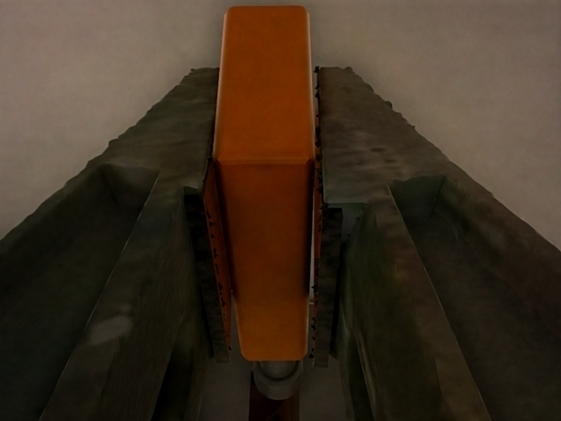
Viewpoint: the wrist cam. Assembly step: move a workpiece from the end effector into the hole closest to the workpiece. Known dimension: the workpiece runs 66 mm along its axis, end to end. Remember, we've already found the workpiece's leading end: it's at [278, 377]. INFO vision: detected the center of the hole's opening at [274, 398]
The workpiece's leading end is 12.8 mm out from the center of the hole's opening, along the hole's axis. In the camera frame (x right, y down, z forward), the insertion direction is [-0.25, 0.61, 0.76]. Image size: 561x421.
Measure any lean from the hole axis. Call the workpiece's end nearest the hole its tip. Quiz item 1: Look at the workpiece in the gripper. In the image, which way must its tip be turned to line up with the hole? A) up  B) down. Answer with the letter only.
B

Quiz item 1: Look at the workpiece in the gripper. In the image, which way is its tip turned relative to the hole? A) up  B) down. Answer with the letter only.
A

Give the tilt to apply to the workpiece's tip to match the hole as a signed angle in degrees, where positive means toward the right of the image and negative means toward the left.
-15°

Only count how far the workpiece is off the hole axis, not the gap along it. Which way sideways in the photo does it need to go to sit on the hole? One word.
right

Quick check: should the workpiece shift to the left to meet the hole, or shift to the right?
It should shift to the right.

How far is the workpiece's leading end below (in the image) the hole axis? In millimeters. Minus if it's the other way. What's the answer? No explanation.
1.9

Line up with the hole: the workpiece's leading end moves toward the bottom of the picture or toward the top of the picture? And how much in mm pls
Up, 1.9 mm

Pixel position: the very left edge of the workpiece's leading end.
[254, 377]

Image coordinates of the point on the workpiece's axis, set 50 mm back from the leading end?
[270, 189]

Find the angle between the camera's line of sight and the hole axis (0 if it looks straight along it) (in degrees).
26 degrees

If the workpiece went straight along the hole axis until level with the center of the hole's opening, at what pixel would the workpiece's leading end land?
[260, 406]
